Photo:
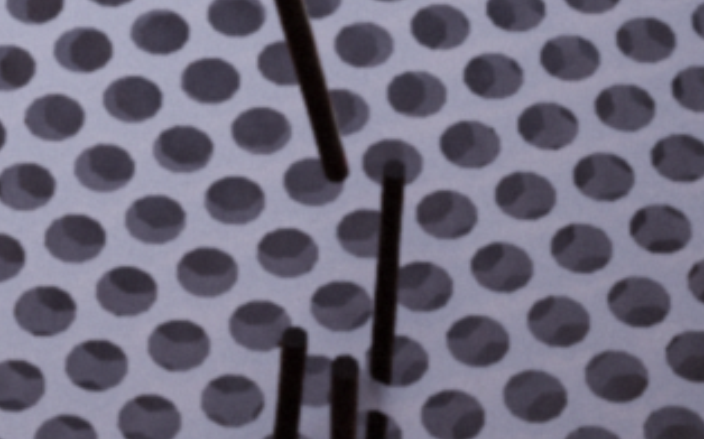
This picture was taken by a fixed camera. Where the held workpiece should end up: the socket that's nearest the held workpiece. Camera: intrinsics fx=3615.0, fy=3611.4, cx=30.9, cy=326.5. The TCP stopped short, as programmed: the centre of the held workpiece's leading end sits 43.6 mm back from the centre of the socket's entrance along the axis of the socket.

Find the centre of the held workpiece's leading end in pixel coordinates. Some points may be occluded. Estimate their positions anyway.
x=337, y=172
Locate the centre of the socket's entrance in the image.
x=314, y=380
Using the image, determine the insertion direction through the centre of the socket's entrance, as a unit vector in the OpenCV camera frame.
[0.04, 0.56, 0.83]
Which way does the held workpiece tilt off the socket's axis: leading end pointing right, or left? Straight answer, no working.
Right
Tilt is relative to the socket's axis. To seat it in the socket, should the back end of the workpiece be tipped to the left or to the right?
right
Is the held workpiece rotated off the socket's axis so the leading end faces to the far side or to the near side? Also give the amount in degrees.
Far side, 5°
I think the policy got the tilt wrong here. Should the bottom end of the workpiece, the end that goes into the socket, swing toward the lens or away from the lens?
toward
